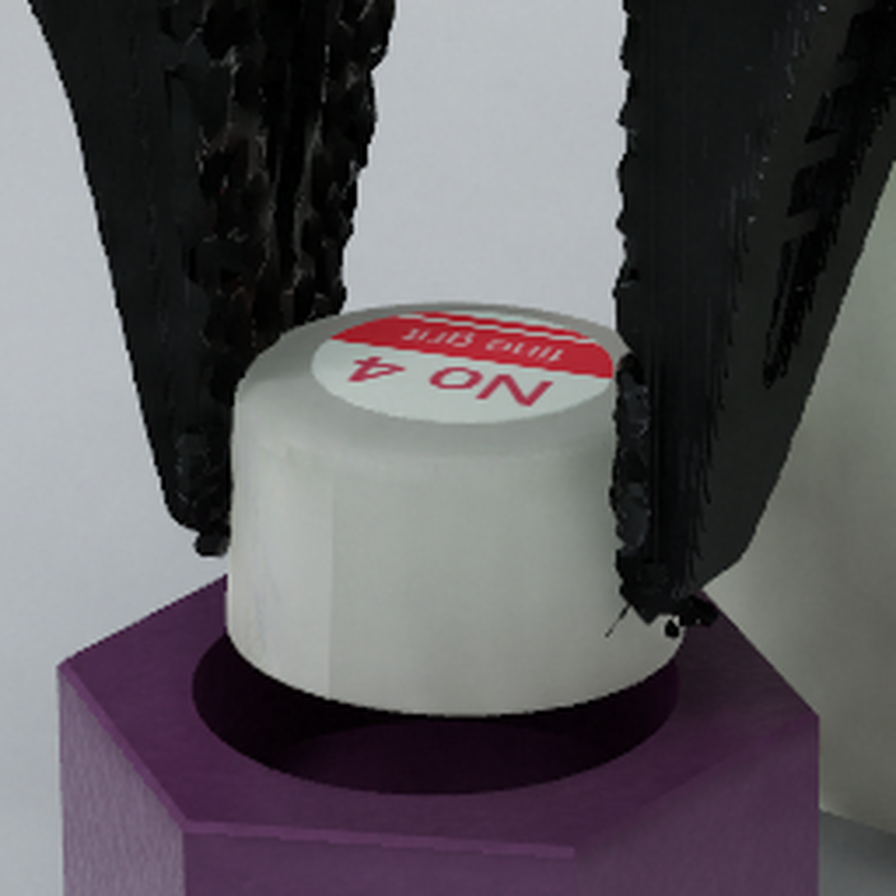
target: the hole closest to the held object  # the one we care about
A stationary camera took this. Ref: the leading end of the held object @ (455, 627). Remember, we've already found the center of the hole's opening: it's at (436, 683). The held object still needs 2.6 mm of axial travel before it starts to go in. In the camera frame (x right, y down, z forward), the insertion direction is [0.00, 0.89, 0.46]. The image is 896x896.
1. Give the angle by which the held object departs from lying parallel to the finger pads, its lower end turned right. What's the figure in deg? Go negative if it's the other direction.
0

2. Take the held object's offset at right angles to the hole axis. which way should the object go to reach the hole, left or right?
left

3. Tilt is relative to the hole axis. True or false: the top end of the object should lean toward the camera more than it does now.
True

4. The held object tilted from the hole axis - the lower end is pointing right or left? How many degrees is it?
1 degree left

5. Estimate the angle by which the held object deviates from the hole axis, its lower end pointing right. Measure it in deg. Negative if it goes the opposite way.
-1

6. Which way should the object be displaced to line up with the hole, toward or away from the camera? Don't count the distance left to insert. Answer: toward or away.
toward

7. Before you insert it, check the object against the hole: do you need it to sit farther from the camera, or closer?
Closer

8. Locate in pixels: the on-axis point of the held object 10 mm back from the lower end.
(457, 487)

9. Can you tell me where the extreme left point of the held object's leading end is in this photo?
(226, 624)

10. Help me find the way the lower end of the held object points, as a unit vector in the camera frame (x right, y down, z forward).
[-0.03, 0.92, 0.40]
